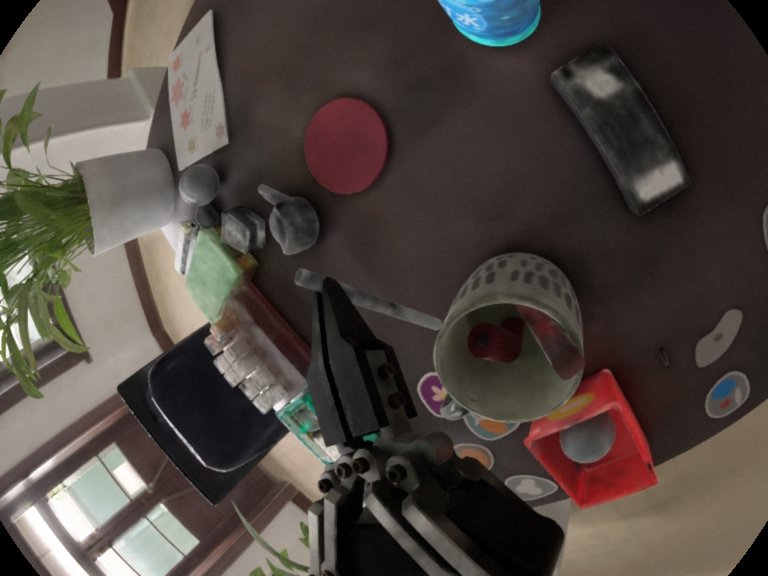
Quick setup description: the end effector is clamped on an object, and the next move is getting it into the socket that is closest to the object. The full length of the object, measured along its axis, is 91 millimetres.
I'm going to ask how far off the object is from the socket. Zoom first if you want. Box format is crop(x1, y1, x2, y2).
crop(390, 290, 500, 400)
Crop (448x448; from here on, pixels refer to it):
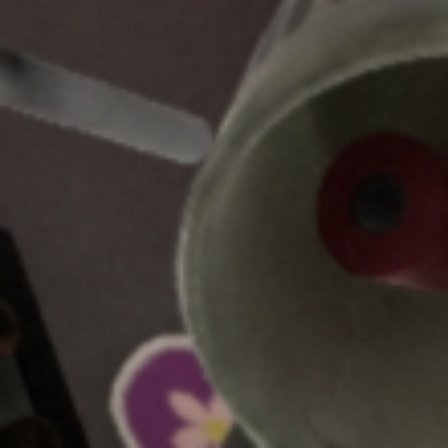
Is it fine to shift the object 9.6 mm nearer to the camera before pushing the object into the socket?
Yes. It's already straight, so go ahead.
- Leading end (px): (194, 141)
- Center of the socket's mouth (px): (378, 204)
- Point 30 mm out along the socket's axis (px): (285, 174)
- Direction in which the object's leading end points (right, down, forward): [0.68, 0.28, 0.67]
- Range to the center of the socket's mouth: 20.6 cm
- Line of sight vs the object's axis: 36 degrees
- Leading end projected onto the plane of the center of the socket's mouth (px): (331, 186)
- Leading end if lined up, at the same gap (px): (248, 161)
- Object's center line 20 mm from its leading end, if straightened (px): (106, 112)
